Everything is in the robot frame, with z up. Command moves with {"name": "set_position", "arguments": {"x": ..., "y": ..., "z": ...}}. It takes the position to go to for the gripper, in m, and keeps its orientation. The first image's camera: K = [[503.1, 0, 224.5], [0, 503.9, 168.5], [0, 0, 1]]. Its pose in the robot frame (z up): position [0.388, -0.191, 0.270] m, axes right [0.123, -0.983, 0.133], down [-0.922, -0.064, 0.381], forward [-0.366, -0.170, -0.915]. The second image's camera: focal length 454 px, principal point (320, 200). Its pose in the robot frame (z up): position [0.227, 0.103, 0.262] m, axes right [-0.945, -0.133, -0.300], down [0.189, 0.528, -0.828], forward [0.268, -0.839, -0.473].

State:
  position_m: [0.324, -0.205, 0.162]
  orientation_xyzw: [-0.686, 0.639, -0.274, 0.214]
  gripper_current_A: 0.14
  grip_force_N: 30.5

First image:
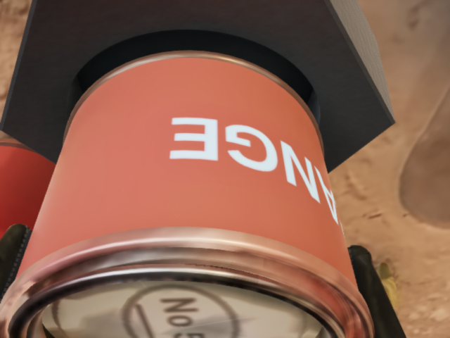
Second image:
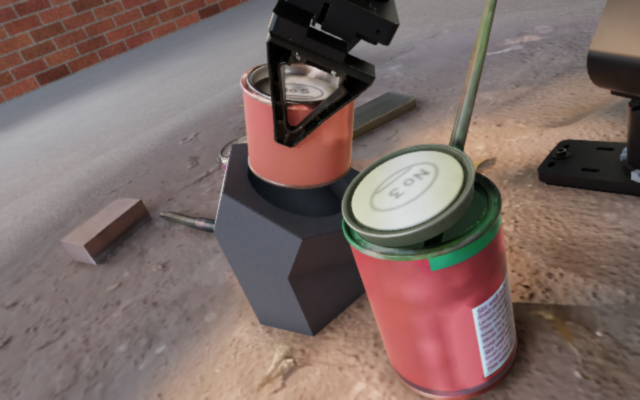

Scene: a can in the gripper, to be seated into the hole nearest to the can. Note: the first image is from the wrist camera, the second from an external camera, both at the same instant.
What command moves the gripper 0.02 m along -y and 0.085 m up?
{"name": "set_position", "arguments": {"x": 0.324, "y": -0.225, "z": 0.247}}
